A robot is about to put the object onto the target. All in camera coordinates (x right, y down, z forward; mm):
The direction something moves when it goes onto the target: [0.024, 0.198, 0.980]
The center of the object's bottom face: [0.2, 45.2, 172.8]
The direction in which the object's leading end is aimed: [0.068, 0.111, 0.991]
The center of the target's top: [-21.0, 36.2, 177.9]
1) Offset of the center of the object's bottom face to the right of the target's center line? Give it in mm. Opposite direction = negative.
+21
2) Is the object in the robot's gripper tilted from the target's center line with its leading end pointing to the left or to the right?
right
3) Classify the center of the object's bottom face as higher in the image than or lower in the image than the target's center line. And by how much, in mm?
10 mm lower
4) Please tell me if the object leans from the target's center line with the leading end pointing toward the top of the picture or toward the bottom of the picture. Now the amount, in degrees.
5° up
